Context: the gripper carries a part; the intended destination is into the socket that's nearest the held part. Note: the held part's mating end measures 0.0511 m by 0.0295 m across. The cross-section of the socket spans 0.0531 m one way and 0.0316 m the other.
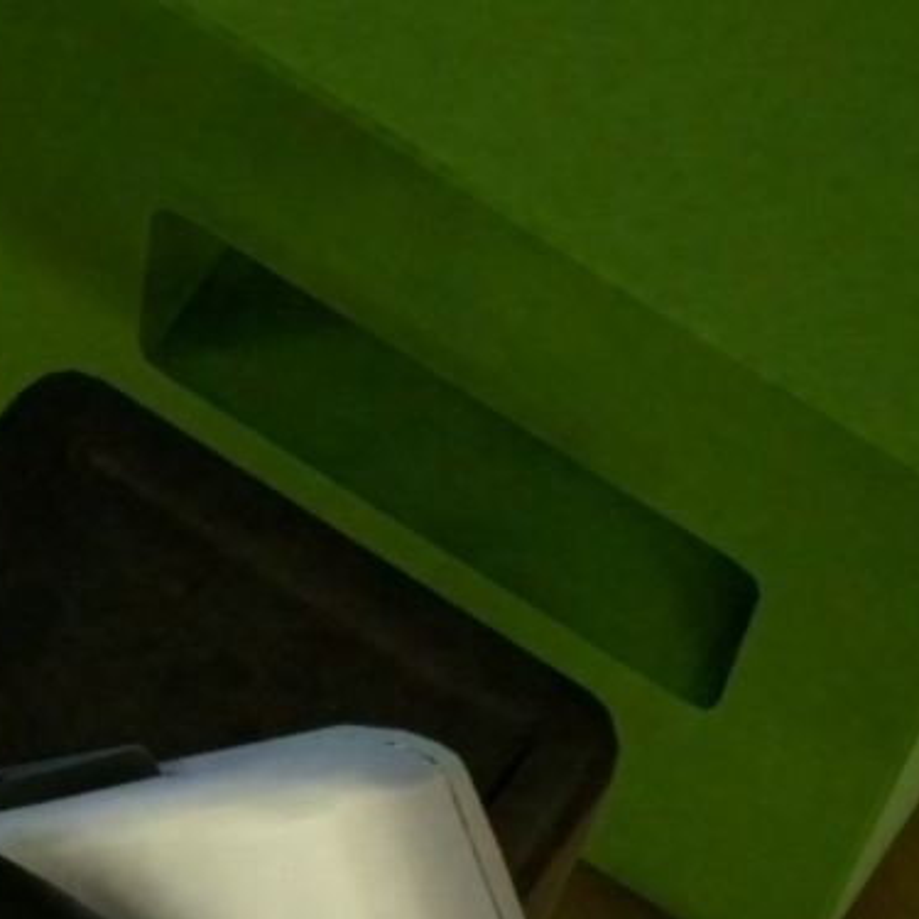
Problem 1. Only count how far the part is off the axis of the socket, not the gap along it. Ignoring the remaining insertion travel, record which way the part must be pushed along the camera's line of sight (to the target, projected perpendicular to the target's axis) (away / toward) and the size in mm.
Away, 11.2 mm

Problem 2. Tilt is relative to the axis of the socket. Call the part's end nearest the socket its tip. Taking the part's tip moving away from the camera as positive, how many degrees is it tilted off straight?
10.8°
